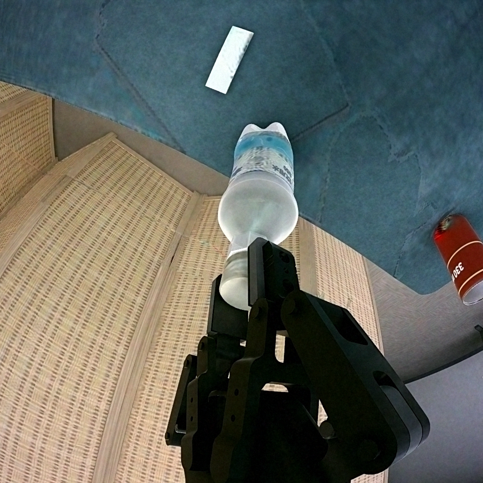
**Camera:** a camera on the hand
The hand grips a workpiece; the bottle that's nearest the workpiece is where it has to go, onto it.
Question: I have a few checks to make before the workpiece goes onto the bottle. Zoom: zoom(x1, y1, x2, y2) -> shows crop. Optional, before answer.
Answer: zoom(220, 210, 320, 310)
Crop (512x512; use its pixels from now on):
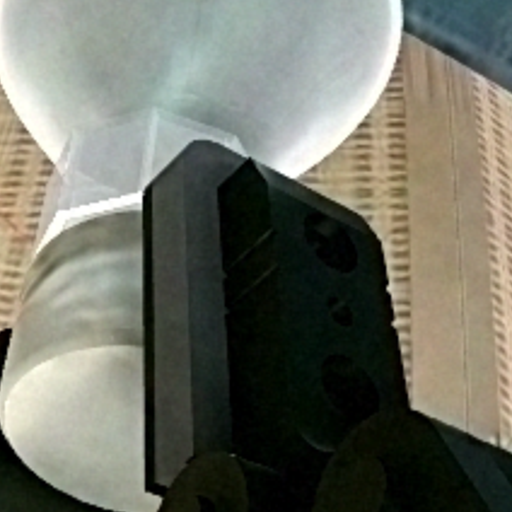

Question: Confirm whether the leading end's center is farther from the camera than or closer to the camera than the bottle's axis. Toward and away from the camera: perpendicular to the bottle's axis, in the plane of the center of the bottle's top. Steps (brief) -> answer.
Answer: Leading end at (162, 316), bottle at (145, 273)
Gap along the axis ≈ 5.1 mm
Pushed straight on, it lands at (166, 280)
Its miss has a component of 4.8 px farther from the camera
Scale that way ≈ 5.63 px/mm
Offset = 4.8 / 5.63 = 0.9 mm
=> Farther

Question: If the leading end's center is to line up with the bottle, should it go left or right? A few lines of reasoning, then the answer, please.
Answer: Leading end at (162, 316), bottle at (145, 273)
Gap along the axis ≈ 5.1 mm
Pushed straight on, it lands at (166, 280)
Its miss has a component of 22.2 px right
Scale that way ≈ 8.89 px/mm
Offset = 22.2 / 8.89 = 2.5 mm
=> Left

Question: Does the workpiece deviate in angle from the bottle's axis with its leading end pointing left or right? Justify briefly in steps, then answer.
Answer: Leading end at (162, 316)
10 mm back along its center line: (151, 385)
If it were straight, that would be at (153, 390)
The difference has a component of 2.8 px left
At about 9.54 px/mm, that's 2.8 / 9.54 = 0.3 mm
Its tail end leans asin(0.3 / 10) = 2° that way, so its leading end points right
=> Right

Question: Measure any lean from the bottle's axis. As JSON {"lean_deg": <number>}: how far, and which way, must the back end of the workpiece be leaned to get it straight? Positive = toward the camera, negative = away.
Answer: {"lean_deg": -4}

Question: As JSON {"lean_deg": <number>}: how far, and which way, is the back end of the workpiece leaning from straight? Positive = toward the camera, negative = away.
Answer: {"lean_deg": 4}

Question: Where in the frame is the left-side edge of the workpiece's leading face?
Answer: (21, 295)

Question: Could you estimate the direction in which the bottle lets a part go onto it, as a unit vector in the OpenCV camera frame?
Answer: [0.12, -0.71, 0.70]

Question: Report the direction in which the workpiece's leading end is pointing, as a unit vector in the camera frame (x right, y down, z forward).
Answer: [0.14, -0.65, 0.75]

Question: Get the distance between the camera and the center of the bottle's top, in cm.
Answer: 13.9 cm
